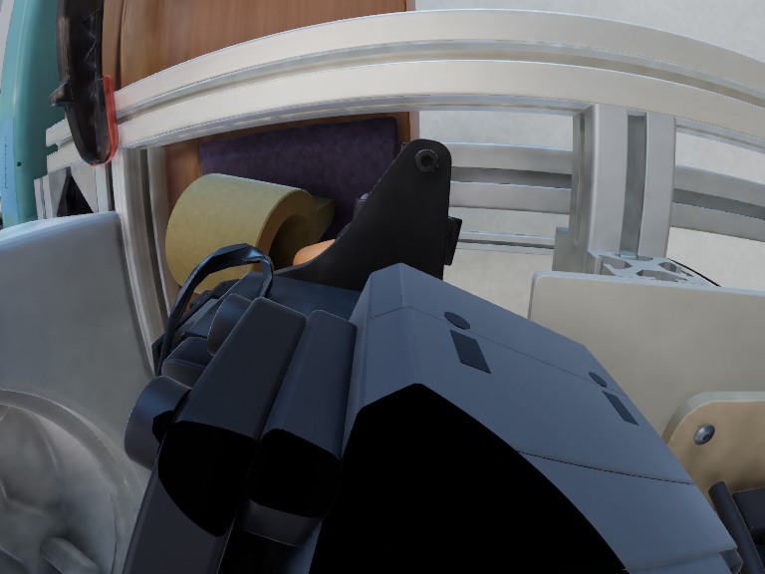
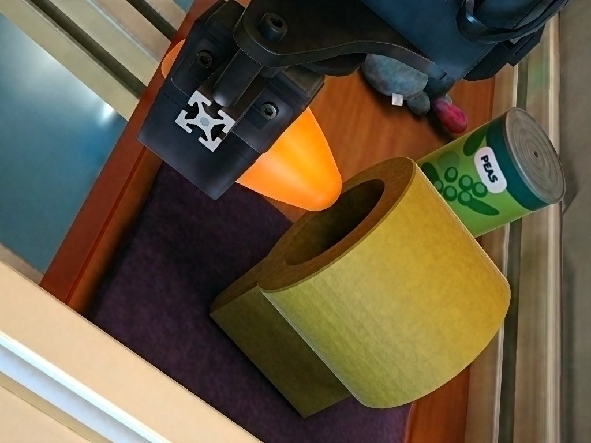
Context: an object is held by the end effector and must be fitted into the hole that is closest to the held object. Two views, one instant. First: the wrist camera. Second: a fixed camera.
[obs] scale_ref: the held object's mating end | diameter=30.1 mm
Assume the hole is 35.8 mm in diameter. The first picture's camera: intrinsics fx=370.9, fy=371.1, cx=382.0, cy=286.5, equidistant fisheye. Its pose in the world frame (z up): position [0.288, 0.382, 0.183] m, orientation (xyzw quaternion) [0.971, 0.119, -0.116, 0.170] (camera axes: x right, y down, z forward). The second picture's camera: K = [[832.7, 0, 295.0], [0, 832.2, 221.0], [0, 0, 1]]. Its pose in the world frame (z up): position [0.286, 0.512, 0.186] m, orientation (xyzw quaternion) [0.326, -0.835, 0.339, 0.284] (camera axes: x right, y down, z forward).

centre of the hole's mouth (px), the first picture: (289,255)
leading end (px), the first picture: (294,261)
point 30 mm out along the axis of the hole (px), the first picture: (356,274)
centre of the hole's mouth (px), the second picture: (333,221)
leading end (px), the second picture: (334,201)
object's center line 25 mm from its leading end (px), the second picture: (267,140)
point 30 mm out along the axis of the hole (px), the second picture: (264,139)
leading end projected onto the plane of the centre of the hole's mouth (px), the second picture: (345,214)
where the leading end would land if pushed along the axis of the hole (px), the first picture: (284,258)

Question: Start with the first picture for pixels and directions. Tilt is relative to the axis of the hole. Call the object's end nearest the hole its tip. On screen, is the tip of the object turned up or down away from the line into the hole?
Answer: down

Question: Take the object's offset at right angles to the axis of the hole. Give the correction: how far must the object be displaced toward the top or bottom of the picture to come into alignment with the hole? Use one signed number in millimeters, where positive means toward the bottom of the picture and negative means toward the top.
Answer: -1.8 mm

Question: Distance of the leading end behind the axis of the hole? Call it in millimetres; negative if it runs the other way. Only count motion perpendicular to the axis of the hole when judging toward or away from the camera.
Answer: -4.1

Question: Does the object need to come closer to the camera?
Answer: No.

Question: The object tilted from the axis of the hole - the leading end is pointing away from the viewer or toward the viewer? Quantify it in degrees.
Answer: toward, 5 degrees

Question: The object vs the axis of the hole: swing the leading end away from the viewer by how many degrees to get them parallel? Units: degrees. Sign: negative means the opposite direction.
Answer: +5

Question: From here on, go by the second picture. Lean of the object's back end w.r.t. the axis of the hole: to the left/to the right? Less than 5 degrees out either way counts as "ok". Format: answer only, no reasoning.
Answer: left

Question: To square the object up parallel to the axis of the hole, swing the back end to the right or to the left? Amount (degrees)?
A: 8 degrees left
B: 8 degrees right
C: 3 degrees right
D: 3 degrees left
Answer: B

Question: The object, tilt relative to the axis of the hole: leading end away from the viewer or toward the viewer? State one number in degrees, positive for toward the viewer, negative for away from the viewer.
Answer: +1
